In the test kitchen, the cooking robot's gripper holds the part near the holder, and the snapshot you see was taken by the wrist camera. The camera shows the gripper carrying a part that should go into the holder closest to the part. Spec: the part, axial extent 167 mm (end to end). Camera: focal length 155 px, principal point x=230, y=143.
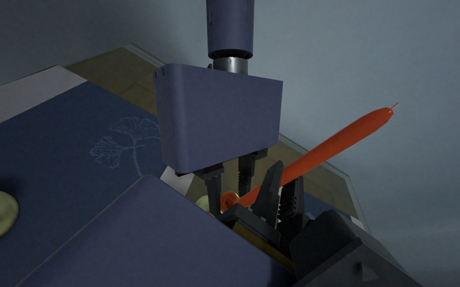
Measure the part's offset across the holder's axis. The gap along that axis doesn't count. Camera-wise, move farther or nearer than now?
Farther

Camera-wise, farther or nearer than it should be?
Nearer

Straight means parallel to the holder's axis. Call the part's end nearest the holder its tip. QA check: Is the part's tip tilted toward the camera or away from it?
The tip is tilted 2° away from the camera.

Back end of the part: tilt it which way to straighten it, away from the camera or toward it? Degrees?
Away from the camera, 2°

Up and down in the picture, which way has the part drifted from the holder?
Down

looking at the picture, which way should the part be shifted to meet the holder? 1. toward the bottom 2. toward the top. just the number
2
